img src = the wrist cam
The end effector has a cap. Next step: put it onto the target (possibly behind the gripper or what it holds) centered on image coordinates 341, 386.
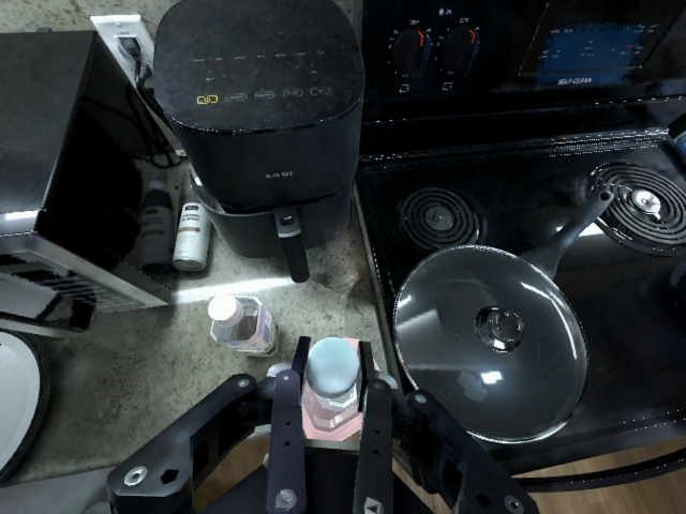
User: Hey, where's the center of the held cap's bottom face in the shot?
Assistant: [331, 370]
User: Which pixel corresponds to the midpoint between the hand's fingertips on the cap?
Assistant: [333, 350]
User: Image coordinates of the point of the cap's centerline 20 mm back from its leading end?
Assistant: [333, 365]
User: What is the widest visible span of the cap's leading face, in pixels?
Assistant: 54 px
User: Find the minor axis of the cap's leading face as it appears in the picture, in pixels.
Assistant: 51 px
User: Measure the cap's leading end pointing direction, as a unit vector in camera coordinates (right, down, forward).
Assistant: [-0.07, 0.48, 0.88]
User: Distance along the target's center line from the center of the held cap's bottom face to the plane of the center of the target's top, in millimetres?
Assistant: Can't tell exactly from nearly end-on: roughly 14 to 37 mm. A look from the side would help.
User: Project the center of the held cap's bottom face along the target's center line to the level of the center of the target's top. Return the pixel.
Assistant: [331, 373]
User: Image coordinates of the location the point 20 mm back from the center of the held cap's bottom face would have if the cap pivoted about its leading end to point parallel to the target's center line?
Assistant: [332, 368]
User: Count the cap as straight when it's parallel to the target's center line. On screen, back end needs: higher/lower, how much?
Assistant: Lower, 4°
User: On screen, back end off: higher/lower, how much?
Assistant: Higher, 4°
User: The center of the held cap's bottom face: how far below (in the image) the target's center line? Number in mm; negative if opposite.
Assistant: -9
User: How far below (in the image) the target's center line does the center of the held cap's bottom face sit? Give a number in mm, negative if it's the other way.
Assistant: -9
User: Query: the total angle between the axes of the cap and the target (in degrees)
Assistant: 4°
